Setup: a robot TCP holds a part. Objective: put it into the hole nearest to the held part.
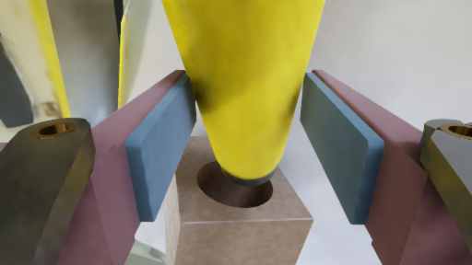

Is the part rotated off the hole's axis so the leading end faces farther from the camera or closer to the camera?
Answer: Farther
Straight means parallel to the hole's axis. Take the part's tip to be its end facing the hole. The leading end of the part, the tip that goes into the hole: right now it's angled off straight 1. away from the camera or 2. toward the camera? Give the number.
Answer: 1
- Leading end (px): (249, 161)
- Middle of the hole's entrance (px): (235, 181)
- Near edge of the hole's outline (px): (228, 205)
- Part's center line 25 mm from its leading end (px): (248, 131)
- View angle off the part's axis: 35°
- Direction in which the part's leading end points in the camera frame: [0.05, 0.65, 0.75]
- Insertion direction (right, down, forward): [-0.19, 0.89, 0.42]
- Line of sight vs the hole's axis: 56°
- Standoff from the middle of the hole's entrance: 14.9 mm
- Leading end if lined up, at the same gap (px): (240, 159)
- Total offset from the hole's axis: 4.9 mm
